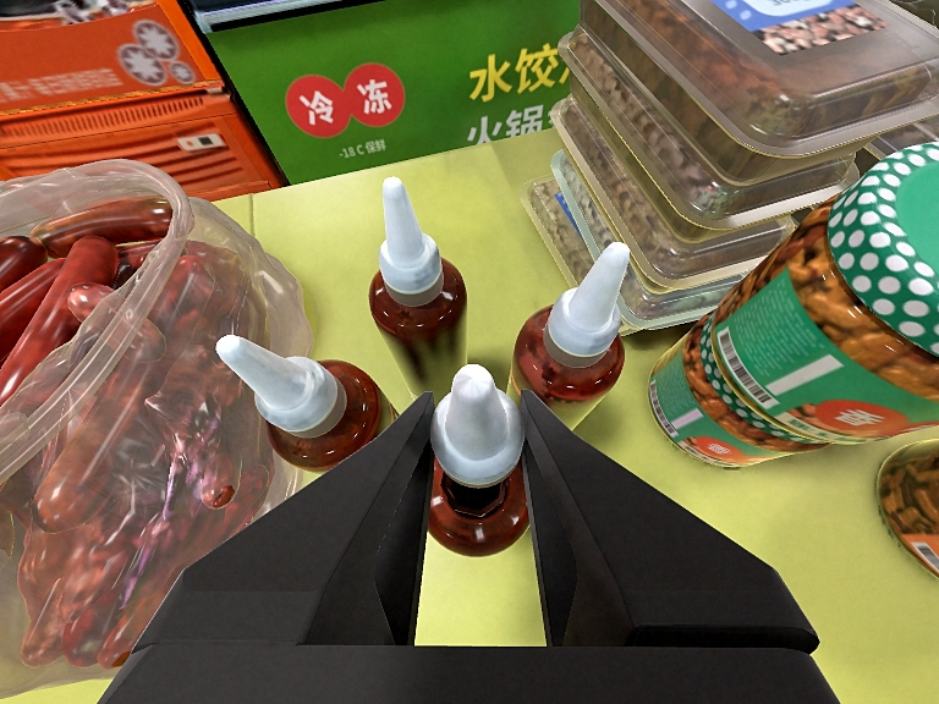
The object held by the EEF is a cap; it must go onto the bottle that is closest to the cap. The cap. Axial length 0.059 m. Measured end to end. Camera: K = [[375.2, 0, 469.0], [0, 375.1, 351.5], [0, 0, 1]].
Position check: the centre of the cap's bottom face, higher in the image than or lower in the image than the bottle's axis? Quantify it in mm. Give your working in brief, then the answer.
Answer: Lower end at (478, 443), bottle at (474, 478)
Gap along the axis ≈ 5.2 mm
Pushed straight on, it lands at (478, 446)
Its miss has a component of 32.1 px toward the top of the picture
Scale that way ≈ 3.09 px/mm
Offset = 32.1 / 3.09 = 10.4 mm
Final answer: 10.4 mm higher
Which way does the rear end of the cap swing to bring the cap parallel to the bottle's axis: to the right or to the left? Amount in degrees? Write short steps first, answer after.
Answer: Lower end at (478, 443)
50 mm back along its center line: (475, 394)
If it were straight, that would be at (474, 395)
The difference has a component of 0.6 px to the right
At about 4.84 px/mm, that's 0.6 / 4.84 = 0.1 mm
Its rear end leans asin(0.1 / 50) = 0° that way
Final answer: 0 degrees
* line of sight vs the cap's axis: 11 degrees
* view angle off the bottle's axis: 6 degrees
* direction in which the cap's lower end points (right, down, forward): [0.03, 0.42, 0.91]
